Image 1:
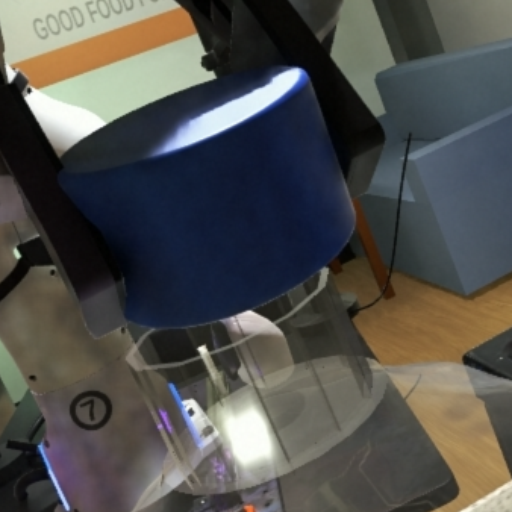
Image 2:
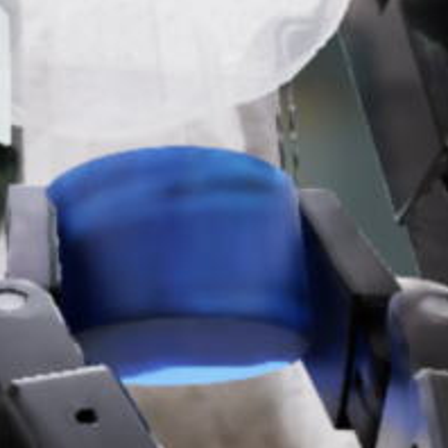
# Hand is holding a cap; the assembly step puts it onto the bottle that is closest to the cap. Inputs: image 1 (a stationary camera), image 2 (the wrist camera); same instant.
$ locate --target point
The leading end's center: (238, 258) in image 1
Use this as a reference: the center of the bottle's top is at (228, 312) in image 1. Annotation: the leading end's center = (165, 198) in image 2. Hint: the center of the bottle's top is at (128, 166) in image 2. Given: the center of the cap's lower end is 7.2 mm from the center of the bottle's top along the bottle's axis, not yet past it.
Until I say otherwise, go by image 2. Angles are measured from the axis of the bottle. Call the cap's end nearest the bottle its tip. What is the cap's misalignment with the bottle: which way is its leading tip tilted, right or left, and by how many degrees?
Right, 4 degrees
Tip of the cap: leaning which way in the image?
Right
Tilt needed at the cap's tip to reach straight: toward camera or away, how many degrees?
Away, 10°
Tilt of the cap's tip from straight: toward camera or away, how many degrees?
Toward, 10°
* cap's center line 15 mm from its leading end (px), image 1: (205, 179)
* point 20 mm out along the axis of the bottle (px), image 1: (179, 203)
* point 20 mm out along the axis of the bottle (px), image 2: (140, 269)
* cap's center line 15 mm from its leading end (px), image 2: (170, 285)
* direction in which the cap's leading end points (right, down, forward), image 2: [0.00, -0.90, 0.43]
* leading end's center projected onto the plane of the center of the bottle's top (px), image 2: (161, 162)
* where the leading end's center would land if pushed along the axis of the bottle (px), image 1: (255, 297)
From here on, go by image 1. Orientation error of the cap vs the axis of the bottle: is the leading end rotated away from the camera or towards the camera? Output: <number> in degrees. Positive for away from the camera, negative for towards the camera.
10
